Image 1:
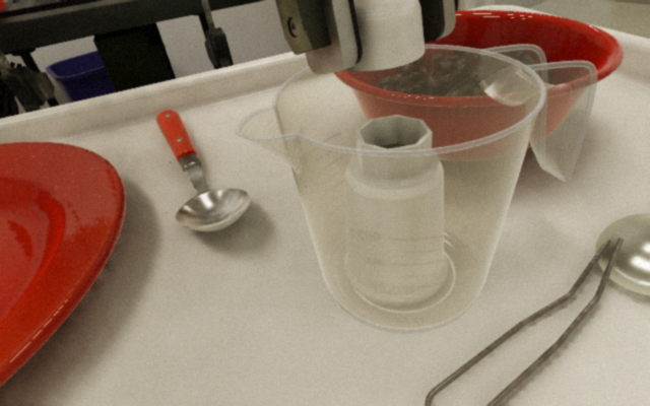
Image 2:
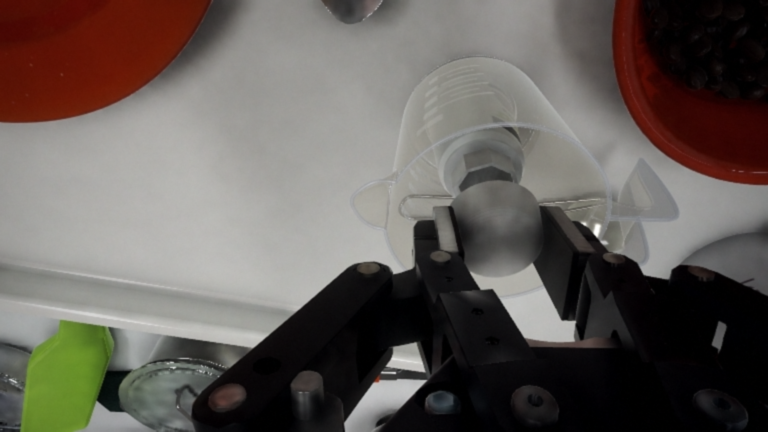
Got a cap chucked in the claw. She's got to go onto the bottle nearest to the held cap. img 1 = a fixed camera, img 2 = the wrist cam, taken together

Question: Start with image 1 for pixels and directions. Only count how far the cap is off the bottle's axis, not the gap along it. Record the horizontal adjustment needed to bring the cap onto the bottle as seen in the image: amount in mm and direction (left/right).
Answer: 5.8 mm right

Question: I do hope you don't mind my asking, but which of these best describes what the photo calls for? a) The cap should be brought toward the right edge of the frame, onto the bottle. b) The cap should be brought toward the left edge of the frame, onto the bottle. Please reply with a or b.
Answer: a

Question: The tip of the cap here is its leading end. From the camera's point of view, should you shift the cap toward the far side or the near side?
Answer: The near side

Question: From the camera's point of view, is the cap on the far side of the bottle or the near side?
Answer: The far side
